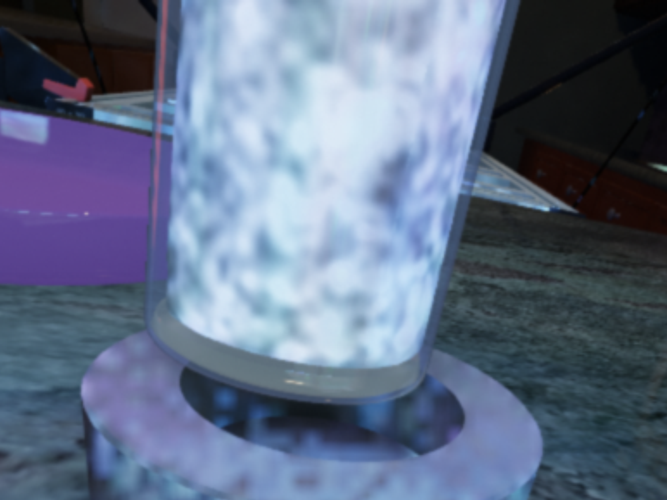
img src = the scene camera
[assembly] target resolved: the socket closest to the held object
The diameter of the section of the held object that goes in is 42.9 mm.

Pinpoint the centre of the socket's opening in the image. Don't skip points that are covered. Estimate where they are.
(328, 390)

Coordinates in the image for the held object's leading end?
(290, 356)

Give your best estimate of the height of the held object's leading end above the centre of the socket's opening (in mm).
4.1

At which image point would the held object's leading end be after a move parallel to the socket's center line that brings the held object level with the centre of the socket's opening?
(287, 380)

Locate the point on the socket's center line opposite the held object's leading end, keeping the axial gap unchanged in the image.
(331, 366)

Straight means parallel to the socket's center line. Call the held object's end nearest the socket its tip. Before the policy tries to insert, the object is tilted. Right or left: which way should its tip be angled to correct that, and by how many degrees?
Right, 3 degrees

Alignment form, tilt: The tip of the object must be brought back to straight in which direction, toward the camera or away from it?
The tip must be brought back 4° away from the camera.

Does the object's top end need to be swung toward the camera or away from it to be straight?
The top end needs to be swung toward the camera.

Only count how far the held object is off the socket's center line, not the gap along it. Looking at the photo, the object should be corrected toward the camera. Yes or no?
Yes

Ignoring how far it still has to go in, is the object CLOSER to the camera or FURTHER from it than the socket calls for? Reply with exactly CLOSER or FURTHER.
FURTHER
